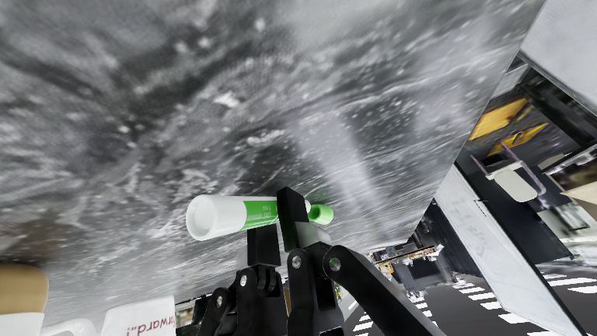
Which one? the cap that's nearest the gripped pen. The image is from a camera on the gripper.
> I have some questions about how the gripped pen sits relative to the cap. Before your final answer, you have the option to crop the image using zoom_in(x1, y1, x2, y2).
zoom_in(240, 150, 340, 250)
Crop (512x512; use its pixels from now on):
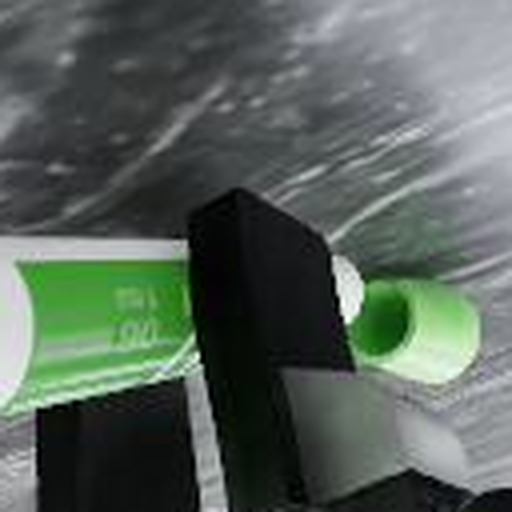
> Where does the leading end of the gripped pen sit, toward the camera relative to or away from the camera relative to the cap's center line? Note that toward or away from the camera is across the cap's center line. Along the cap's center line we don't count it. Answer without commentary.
Away
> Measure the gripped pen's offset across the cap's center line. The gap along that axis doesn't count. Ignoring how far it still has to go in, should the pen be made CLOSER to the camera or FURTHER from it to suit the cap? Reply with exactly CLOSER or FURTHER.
CLOSER
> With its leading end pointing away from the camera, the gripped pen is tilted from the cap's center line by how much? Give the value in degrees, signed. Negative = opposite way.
10
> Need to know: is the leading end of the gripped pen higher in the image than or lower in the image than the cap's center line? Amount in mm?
Higher, 3 mm
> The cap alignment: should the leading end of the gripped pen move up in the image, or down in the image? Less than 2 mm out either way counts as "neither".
Down
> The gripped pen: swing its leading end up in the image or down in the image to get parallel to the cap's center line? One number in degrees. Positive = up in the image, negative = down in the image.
-8
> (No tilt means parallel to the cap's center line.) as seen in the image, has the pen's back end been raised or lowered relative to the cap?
it's been lowered.
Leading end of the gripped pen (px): [358, 293]
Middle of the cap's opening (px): [377, 318]
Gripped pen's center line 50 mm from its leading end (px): [215, 309]
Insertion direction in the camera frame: [0.55, 0.29, 0.79]
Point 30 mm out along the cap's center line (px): [280, 295]
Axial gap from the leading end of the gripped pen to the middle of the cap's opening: 1 mm
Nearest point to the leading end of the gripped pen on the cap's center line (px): [373, 317]
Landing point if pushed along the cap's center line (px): [362, 294]
